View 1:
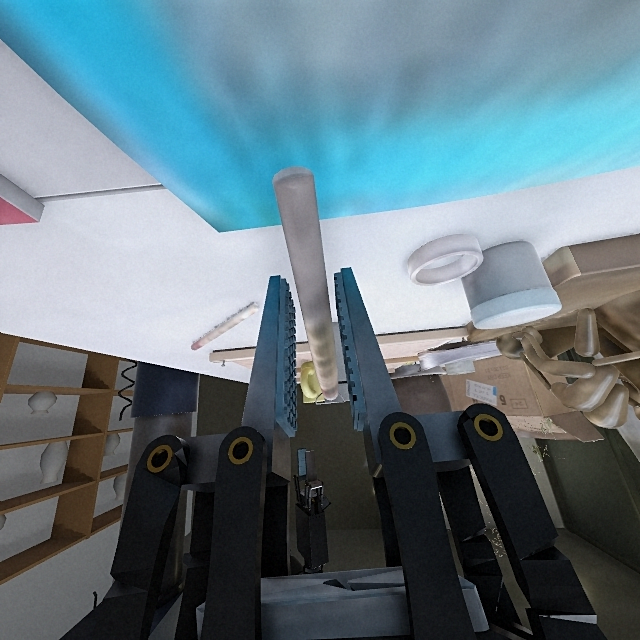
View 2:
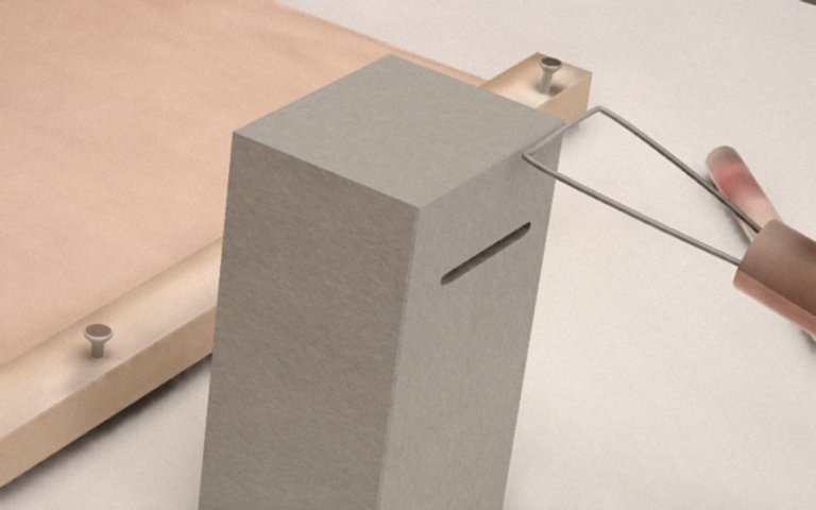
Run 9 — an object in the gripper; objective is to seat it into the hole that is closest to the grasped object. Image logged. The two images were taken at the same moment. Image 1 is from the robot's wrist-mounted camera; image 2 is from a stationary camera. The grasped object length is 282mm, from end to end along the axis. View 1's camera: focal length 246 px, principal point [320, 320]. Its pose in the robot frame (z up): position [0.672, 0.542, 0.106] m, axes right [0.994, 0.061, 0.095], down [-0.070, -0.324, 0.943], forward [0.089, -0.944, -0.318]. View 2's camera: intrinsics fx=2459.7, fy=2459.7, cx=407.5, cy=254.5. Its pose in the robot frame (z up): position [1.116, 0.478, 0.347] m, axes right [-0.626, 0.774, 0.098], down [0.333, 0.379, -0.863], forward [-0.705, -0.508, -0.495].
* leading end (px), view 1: [330, 402]
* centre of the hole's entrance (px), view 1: [345, 382]
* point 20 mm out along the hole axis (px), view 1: [346, 380]
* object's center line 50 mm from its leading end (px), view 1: [328, 392]
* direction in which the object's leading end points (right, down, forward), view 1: [0.08, 0.50, 0.86]
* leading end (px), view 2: [555, 129]
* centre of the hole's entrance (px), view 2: [486, 254]
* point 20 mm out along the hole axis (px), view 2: [564, 286]
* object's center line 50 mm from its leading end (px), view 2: [749, 244]
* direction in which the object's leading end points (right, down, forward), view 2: [-0.81, -0.51, 0.31]
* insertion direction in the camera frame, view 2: [-0.83, -0.35, 0.44]
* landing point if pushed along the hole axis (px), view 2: [550, 127]
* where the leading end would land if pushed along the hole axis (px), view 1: [330, 402]

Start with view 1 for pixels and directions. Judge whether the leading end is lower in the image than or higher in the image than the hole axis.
lower

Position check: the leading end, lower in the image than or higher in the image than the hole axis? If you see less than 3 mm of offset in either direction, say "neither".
lower

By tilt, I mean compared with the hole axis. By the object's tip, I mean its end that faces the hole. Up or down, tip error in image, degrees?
Down 12°

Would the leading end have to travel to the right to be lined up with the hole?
yes

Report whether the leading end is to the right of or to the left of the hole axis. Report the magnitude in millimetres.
left, 19 mm

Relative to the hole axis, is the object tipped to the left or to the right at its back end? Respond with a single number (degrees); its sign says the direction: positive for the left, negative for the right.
3

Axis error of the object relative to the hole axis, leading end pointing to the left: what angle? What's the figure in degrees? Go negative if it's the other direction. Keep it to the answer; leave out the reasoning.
-3
